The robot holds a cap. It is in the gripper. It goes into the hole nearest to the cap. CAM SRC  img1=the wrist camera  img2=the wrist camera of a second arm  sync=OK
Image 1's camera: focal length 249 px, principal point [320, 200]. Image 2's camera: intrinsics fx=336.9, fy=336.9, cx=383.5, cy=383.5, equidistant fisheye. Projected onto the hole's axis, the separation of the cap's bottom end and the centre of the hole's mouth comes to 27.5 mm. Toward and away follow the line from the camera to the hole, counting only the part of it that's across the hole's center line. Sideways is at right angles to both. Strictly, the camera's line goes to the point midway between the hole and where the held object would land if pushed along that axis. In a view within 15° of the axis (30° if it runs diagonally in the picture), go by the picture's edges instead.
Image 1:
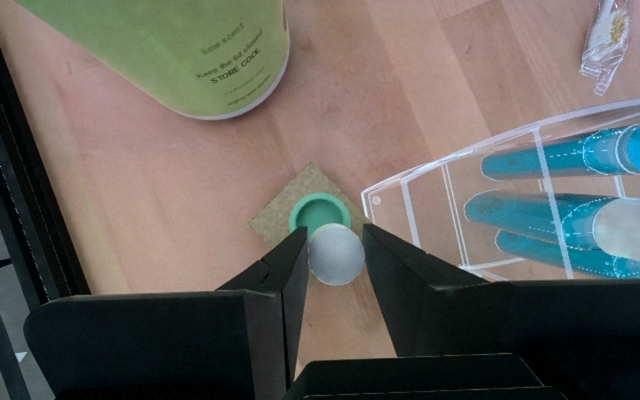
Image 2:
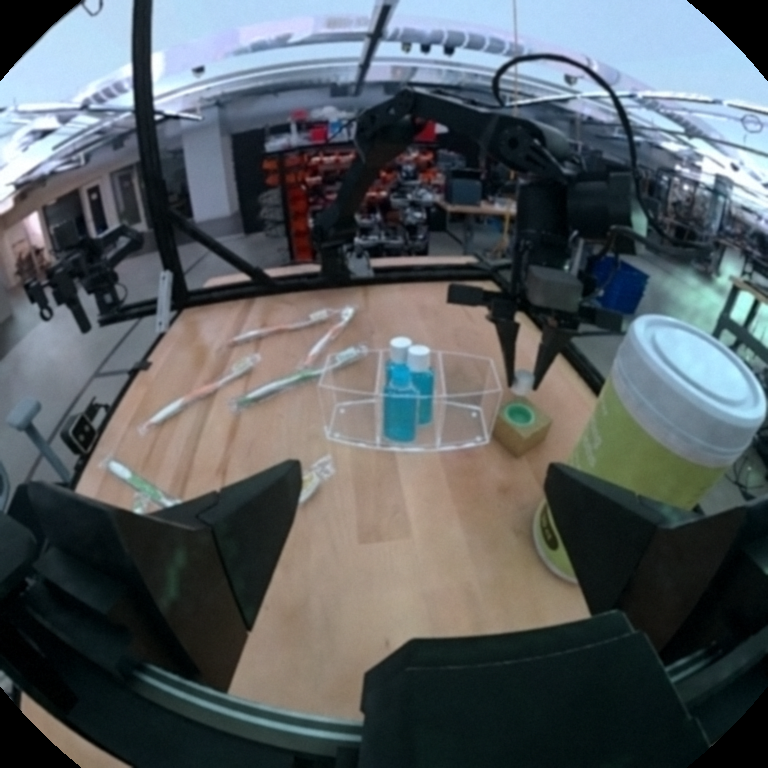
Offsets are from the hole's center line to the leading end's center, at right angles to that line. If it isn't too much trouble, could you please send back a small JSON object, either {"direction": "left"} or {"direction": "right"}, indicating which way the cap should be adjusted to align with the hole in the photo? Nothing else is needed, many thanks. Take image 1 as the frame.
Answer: {"direction": "left"}
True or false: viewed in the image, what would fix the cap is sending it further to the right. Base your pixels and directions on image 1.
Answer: False
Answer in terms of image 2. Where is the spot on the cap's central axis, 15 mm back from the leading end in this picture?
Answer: [523, 377]
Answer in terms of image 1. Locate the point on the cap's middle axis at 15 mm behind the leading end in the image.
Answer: [335, 254]
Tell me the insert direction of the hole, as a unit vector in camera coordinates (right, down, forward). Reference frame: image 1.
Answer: [-0.02, 0.04, 1.00]
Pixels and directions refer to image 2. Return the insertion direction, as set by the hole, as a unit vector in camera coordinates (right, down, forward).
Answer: [0.02, 0.78, 0.63]
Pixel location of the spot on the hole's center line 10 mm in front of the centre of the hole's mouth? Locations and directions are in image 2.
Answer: [521, 407]
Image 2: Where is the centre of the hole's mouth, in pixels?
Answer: [519, 414]
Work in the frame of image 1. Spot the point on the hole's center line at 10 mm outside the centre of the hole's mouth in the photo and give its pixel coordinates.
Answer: [320, 224]
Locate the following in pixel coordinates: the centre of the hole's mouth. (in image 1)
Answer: [320, 223]
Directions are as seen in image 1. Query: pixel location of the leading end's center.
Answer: [333, 249]
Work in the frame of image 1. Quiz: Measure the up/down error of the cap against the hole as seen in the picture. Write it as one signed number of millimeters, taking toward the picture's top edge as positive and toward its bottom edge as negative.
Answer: -10.1 mm
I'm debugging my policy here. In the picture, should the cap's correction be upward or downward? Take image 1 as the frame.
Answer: Upward
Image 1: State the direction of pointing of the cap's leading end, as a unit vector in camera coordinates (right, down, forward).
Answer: [-0.02, 0.05, 1.00]
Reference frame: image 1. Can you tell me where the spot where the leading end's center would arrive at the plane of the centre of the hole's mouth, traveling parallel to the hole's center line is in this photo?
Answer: [329, 241]
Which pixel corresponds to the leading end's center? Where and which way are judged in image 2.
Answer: [520, 388]
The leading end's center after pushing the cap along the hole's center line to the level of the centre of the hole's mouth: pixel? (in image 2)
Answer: [514, 407]
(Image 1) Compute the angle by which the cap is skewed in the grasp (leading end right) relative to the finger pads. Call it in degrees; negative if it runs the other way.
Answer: 0
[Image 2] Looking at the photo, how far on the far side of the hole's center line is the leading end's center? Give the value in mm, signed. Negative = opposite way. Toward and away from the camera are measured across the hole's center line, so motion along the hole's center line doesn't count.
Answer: 8.5
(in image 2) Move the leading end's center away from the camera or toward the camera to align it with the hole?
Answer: toward
